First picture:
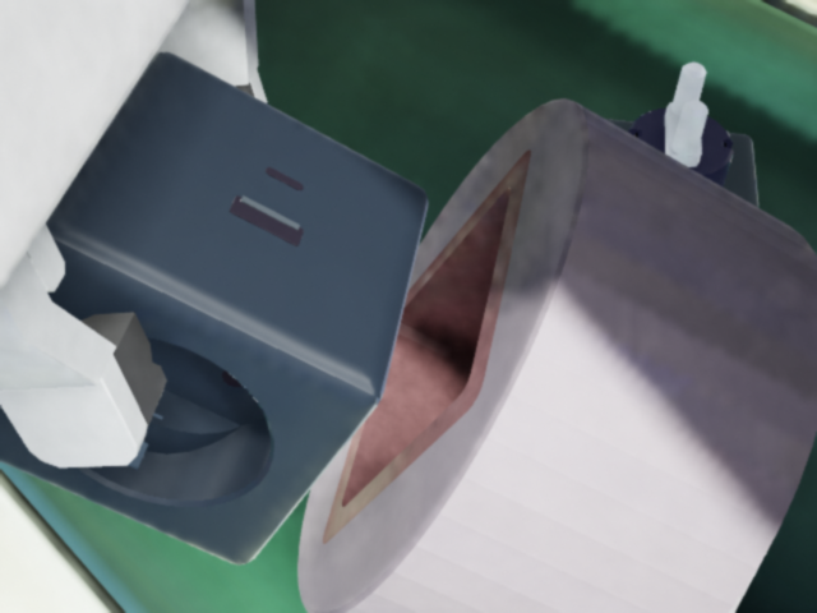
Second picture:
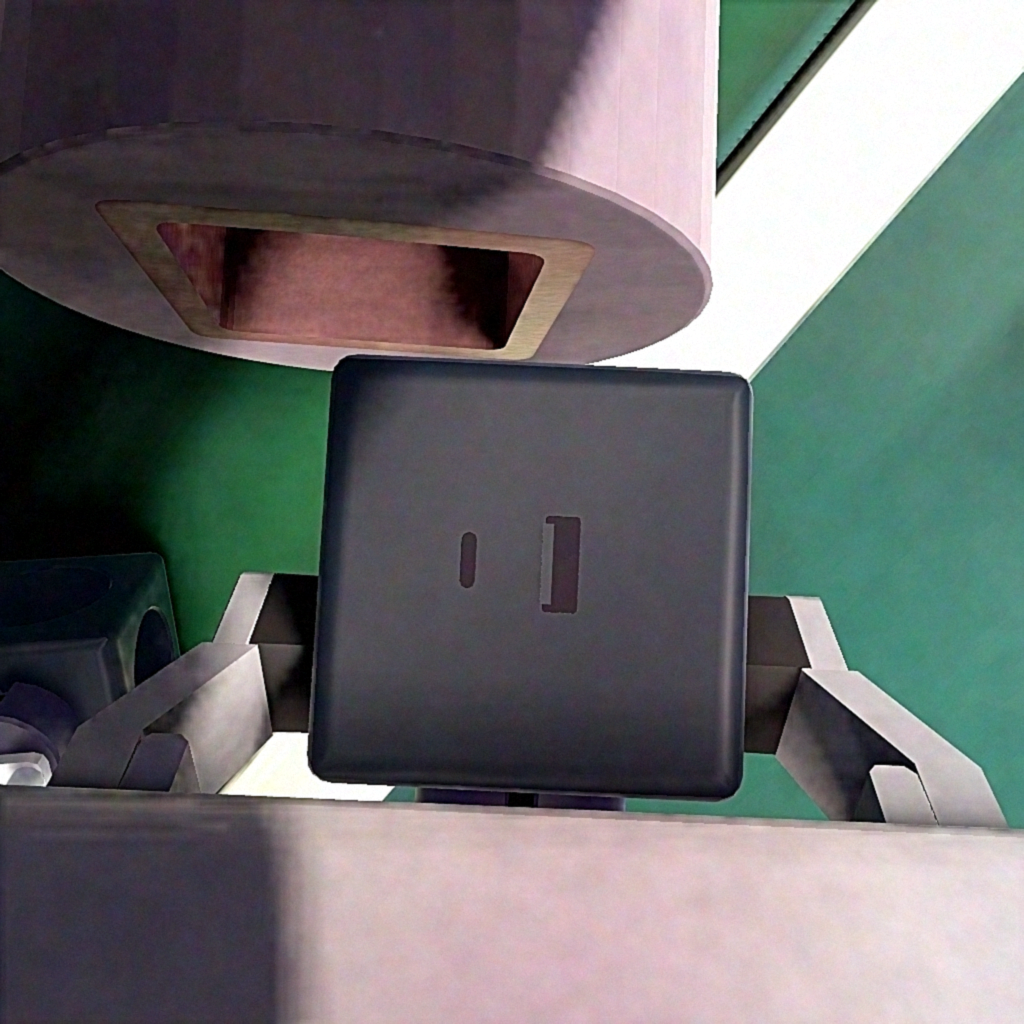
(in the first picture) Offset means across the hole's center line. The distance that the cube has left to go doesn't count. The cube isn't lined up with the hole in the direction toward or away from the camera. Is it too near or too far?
Too near
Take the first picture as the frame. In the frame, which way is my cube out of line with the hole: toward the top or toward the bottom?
bottom
